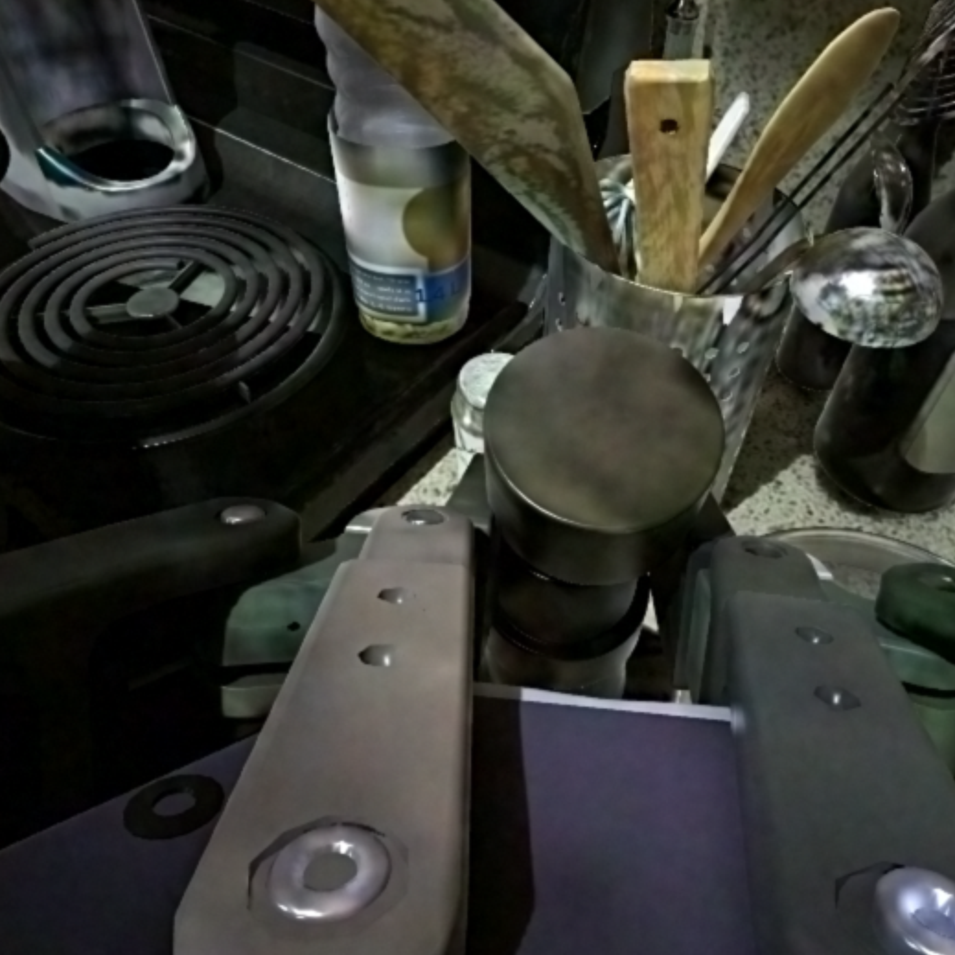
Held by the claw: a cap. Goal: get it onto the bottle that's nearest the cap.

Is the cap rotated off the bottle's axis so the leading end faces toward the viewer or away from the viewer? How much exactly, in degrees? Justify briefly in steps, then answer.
Leading end at x=592, y=489
10 mm back along its center line: x=598, y=454
If it were straight, that would be at x=599, y=443
The difference has a component of 10.8 px toward the viewer
At about 5.57 px/mm, that's 10.8 / 5.57 = 1.9 mm
Its top leans asin(1.9 / 10) = 11° that way, so its leading end points away from the viewer
So: away, 11°
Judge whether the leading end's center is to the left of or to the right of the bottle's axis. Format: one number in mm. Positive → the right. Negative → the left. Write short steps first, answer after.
Leading end at x=592, y=489, bottle at x=573, y=517
Gap along the axis ≈ 11.1 mm
Pushed straight on, it lands at x=585, y=533
Its miss has a component of 14.2 px to the right
Scale that way ≈ 6.4 px/mm
Offset = 14.2 / 6.4 = 2.2 mm
So: 2.2
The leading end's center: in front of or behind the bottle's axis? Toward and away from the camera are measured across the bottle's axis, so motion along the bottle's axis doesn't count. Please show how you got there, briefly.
Leading end at x=592, y=489, bottle at x=573, y=517
Gap along the axis ≈ 11.1 mm
Pushed straight on, it lands at x=585, y=533
Its miss has a component of 14.0 px toward the viewer
Scale that way ≈ 5.25 px/mm
Offset = 14.0 / 5.25 = 2.7 mm
So: in front
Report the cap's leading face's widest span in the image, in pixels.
207 px
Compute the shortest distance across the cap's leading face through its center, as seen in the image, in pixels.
184 px
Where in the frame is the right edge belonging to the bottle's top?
x=651, y=529
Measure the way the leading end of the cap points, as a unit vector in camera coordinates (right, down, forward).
[-0.06, 0.55, 0.83]
